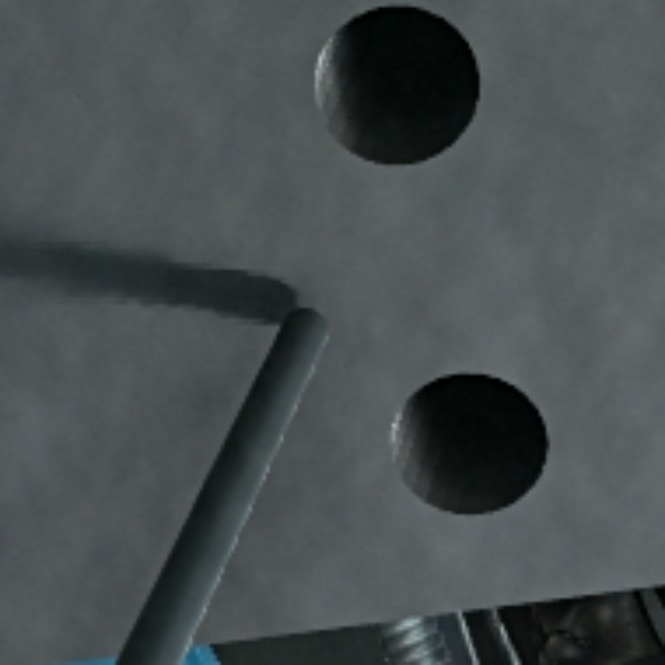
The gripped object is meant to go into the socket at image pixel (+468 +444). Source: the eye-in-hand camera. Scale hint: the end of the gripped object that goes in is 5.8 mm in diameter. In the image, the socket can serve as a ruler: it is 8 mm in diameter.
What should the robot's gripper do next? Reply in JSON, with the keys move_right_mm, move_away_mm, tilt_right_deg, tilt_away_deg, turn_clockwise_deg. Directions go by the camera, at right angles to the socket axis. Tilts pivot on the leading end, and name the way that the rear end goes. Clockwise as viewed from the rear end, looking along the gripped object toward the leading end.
{"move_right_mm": 9.8, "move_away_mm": 4.3, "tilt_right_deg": 3, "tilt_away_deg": -14, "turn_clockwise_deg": 0}
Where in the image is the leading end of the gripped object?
(306, 327)
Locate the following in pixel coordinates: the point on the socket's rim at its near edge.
(494, 376)
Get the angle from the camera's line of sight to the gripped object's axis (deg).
39.4
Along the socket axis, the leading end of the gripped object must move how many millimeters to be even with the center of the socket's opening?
1.7 mm
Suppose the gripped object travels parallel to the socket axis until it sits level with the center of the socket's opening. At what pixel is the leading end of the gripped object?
(311, 313)
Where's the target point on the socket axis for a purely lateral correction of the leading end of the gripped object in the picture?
(464, 459)
